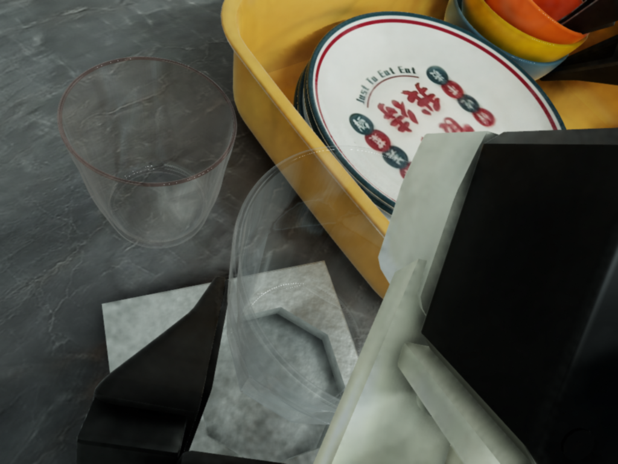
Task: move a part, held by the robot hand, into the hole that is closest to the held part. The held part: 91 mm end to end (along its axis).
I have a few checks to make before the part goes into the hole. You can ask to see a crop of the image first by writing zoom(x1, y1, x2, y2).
zoom(110, 144, 430, 464)
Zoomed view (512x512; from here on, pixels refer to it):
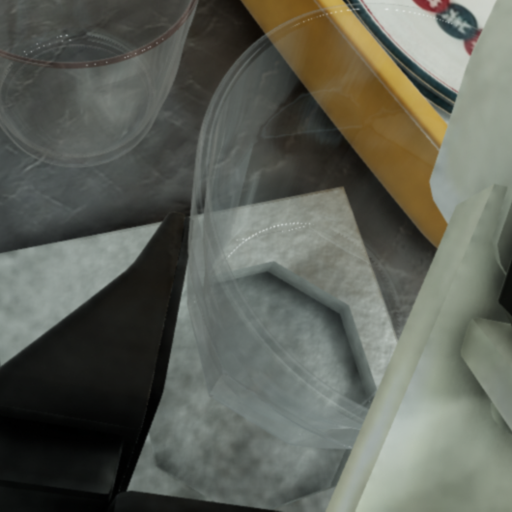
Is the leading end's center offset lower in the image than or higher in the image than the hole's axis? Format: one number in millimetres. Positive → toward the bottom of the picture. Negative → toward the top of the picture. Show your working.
Leading end at [297, 325], hole at [260, 378]
Gap along the axis ≈ 10.4 mm
Pushed straight in, it lands at [289, 333]
Its miss has a component of 46.2 px toward the top of the picture
Scale that way ≈ 3.53 px/mm
Offset = 46.2 / 3.53 = 13.1 mm
=> -13.1
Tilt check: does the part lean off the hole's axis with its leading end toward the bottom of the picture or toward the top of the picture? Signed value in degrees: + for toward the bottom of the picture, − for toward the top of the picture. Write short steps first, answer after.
Leading end at [297, 325]
50 mm back along its center line: [356, 266]
If it were straight, that would be at [349, 269]
The difference has a component of 3.8 px toward the top of the picture
At about 4.31 px/mm, that's 3.8 / 4.31 = 0.9 mm
Its back end leans asin(0.9 / 50) = 1° that way, so its leading end points toward the bottom of the picture
=> +1
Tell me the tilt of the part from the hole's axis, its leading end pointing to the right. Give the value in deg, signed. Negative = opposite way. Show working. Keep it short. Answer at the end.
Leading end at [297, 325]
50 mm back along its center line: [356, 266]
If it were straight, that would be at [349, 269]
The difference has a component of 7.4 px to the right
At about 4.3 px/mm, that's 7.4 / 4.3 = 1.7 mm
Its back end leans asin(1.7 / 50) = 2° that way, so its leading end points to the left
=> -2
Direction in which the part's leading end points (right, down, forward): [-0.29, 0.49, 0.82]
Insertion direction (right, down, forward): [-0.26, 0.48, 0.84]
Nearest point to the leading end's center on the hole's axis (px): [268, 371]
